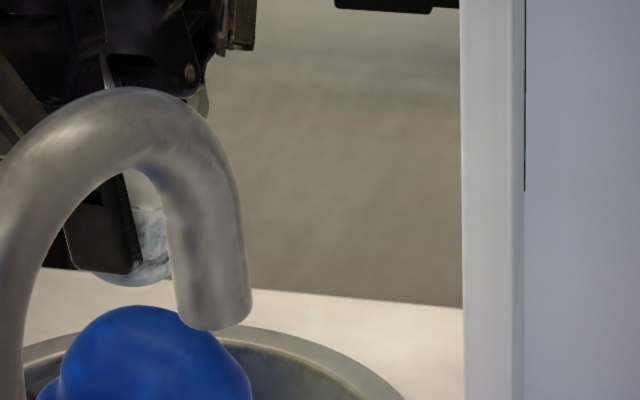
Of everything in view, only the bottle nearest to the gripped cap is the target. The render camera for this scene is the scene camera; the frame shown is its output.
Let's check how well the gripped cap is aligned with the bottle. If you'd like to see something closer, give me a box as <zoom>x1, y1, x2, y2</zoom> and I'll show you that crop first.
<zoom>0, 60, 270, 330</zoom>
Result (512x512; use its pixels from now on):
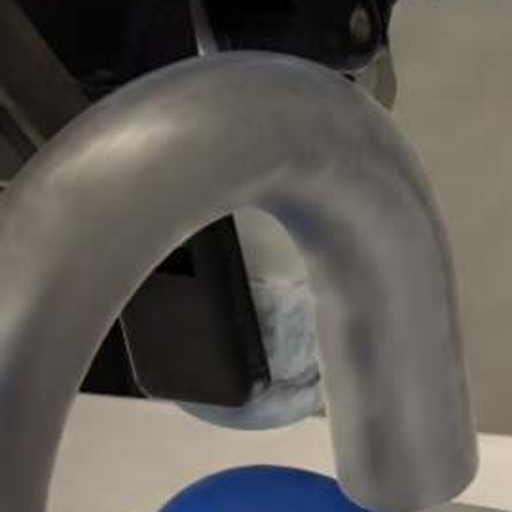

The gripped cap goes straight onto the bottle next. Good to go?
Not yet. Tilt the gripped cap's tail end 9 degrees to the left and 8 degrees further from the camera, pivoting on its lower end. Move the gripped cap 2.5 mm nearer to the camera. Then guide it straight on.

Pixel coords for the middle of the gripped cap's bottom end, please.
(243, 378)

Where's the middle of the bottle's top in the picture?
(262, 486)

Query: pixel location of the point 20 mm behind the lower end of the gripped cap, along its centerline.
(257, 268)

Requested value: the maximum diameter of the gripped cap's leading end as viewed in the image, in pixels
173 px

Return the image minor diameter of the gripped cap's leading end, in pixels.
105 px

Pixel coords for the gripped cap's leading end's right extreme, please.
(329, 381)

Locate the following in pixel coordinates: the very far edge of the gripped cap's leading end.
(241, 325)

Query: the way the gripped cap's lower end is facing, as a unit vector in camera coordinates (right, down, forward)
[-0.14, 0.80, 0.58]

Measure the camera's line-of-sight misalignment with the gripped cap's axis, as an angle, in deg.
52 degrees

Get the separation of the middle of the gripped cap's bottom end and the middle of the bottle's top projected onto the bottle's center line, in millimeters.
17.3 mm

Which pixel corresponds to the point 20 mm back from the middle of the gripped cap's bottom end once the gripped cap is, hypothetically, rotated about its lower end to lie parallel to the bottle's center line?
(233, 258)

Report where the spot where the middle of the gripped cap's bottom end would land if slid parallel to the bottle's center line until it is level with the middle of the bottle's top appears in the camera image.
(252, 478)
